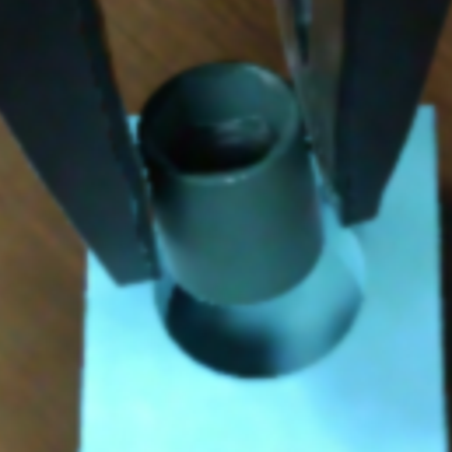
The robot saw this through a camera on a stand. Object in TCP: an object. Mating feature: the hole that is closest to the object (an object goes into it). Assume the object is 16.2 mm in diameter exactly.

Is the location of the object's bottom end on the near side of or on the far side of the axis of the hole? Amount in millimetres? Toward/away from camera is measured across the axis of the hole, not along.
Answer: Far side, 2.4 mm
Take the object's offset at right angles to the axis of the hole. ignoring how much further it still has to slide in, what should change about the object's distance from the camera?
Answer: make it closer
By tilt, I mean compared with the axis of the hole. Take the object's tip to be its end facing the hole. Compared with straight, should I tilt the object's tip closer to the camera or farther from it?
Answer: Farther from the camera.
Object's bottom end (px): (244, 245)
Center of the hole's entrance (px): (258, 279)
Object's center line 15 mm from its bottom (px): (224, 145)
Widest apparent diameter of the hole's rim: 213 px
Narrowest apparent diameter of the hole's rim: 195 px
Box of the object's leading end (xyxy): [165, 184, 325, 309]
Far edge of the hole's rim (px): (241, 185)
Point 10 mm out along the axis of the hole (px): (251, 238)
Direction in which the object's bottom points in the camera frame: [0.18, 0.62, 0.77]
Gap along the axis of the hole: 3.3 mm
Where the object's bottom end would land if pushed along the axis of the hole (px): (247, 259)
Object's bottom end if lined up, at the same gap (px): (255, 266)
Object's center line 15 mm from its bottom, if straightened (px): (232, 179)
